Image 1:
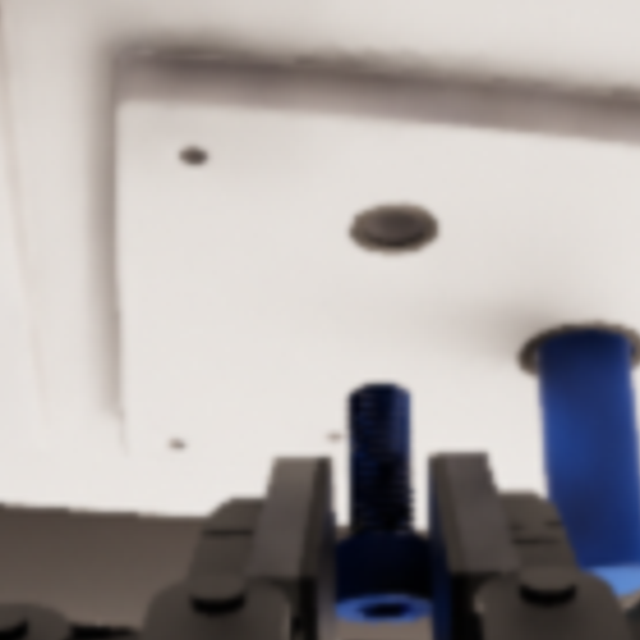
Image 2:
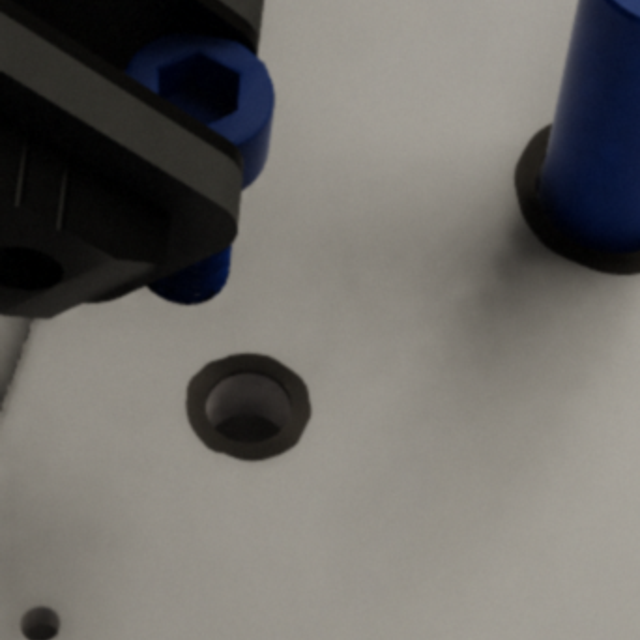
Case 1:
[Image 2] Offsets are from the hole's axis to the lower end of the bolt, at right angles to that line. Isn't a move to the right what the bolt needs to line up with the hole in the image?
Yes

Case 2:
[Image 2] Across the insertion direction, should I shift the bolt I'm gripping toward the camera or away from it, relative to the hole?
I should shift it away from the camera.

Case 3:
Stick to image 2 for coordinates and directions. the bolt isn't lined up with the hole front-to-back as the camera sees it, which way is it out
forward, toward the camera

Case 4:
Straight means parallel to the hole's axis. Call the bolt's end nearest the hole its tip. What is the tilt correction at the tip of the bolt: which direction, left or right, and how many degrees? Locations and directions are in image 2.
Right, 3°

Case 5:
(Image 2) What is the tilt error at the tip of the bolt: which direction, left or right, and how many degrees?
Left, 3°
